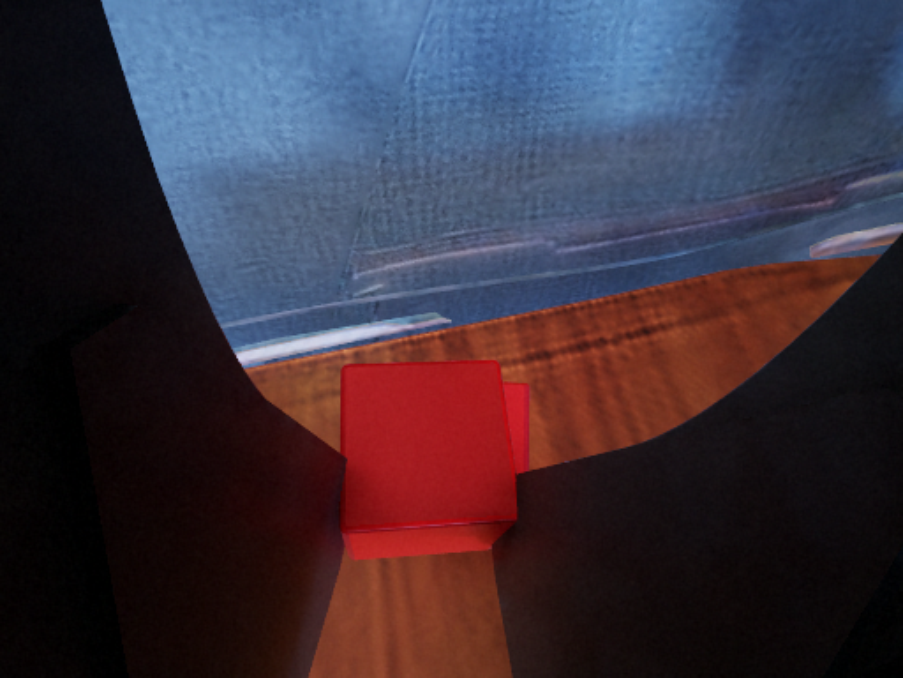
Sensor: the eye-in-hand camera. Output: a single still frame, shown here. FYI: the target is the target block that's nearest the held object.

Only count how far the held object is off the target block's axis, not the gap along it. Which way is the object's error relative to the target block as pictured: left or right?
Left
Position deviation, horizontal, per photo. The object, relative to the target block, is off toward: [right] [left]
Left
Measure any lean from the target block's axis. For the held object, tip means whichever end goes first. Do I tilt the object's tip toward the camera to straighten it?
Yes.
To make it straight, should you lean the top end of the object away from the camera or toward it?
away
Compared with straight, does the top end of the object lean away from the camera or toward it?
toward
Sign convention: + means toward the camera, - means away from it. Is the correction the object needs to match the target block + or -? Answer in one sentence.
The correction is -.
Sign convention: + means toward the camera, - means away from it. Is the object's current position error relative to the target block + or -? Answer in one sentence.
The error is +.
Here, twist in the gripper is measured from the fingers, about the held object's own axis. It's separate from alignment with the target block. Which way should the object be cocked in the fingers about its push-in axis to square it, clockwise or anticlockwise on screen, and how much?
clockwise, 9°
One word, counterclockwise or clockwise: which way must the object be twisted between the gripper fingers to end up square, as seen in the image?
clockwise
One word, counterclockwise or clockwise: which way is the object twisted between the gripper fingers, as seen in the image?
counterclockwise
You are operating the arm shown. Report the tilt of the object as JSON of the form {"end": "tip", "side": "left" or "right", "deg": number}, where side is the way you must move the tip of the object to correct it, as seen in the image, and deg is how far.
{"end": "tip", "side": "right", "deg": 9}
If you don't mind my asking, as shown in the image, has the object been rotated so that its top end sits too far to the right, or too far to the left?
Its top end sits 9° too far to the right.
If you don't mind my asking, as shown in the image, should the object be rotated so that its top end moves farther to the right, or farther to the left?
Its top end should move 9° farther to the left.
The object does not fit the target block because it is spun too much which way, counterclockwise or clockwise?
counterclockwise
